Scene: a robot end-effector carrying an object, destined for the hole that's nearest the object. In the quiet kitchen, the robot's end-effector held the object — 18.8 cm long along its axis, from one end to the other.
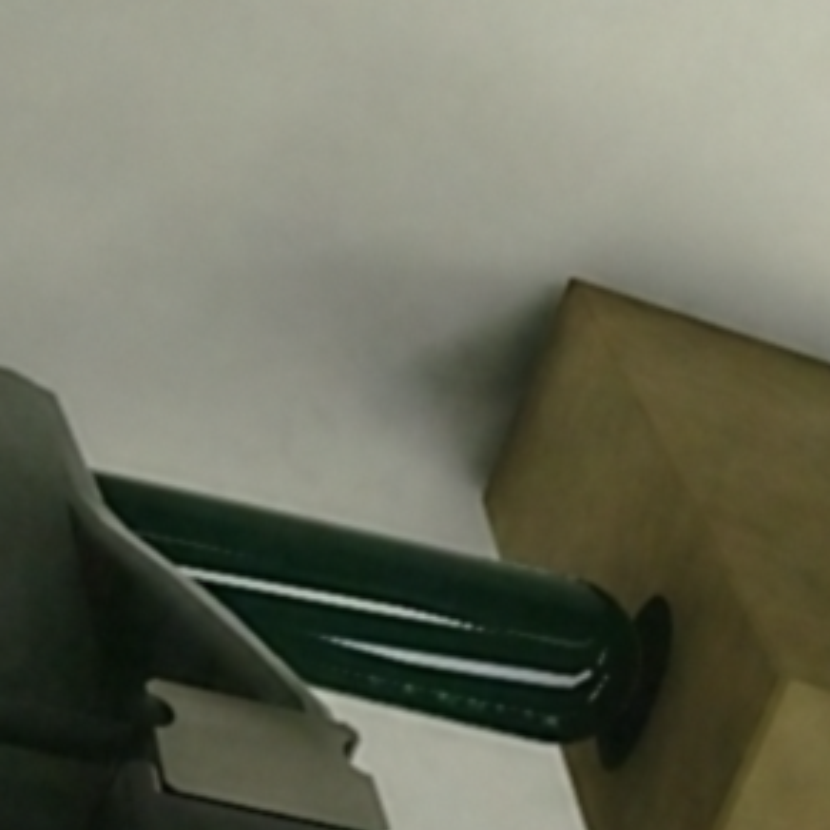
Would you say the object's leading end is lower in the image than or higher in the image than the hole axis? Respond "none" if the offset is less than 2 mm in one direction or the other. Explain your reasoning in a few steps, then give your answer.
Leading end at (627, 677), hole at (633, 682)
Gap along the axis ≈ 0.6 mm
Pushed straight in, it lands at (634, 679)
Its miss has a component of 2.8 px up in the image
Scale that way ≈ 12.17 px/mm
Offset = 2.8 / 12.17 = 0.2 mm
=> none
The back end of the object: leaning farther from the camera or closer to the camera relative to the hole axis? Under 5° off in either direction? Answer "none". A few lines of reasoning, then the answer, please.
If it were straight, the object would be seen about 70° from end-on
It's seen about 62° from end-on
Its back end leans 70 - 62 = 8° closer to the camera, so its leading end points farther from the camera
=> closer
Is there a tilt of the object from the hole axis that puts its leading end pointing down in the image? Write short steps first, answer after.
Leading end at (627, 677)
30 mm back along its center line: (300, 598)
If it were straight, that would be at (292, 568)
The difference has a component of 26.0 px down in the image
At about 12.39 px/mm, that's 26.0 / 12.39 = 2.1 mm
Its back end leans asin(2.1 / 30) = 4° that way, so its leading end points up in the image
=> no
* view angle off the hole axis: 70°
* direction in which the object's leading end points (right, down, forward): [0.94, 0.28, 0.20]
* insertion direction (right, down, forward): [0.95, 0.32, 0.04]
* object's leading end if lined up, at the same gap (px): (627, 680)
